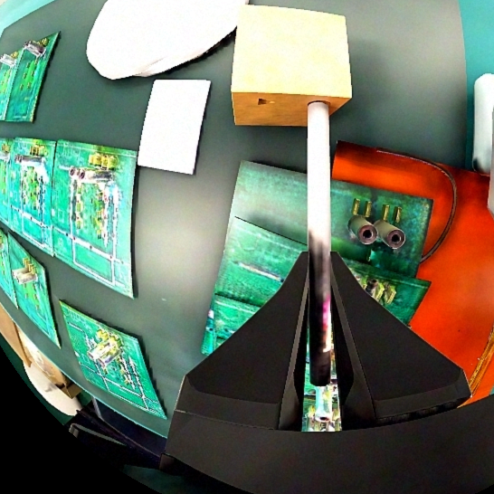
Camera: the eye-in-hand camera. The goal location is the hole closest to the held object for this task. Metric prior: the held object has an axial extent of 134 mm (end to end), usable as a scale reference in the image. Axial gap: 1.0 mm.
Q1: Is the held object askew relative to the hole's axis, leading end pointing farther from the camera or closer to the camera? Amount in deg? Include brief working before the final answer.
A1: If it were straight, the held object would be seen about 72° from end-on
It's seen about 63° from end-on
Its rear end leans 72 - 63 = 9° closer to the camera, so its leading end points farther from the camera
So: 9 deg farther
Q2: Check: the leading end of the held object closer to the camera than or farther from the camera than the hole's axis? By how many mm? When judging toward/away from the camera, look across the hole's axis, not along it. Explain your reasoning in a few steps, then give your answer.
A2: Leading end at [318, 106], hole at [319, 104]
Gap along the axis ≈ 1.0 mm
Pushed straight in, it lands at [318, 104]
Its miss has a component of 0.3 px closer to the camera
Scale that way ≈ 0.64 px/mm
Offset = 0.3 / 0.64 = 0.5 mm
So: 0.5 mm closer
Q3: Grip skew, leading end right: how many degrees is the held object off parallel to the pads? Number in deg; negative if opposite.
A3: 0
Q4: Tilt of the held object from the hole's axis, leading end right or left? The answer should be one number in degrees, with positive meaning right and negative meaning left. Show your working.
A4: Leading end at [318, 106]
50 mm back along its center line: [318, 212]
If it were straight, that would be at [321, 211]
The difference has a component of 2.9 px left
At about 2.24 px/mm, that's 2.9 / 2.24 = 1.3 mm
Its rear end leans asin(1.3 / 50) = 1° that way, so its leading end points right
So: 1
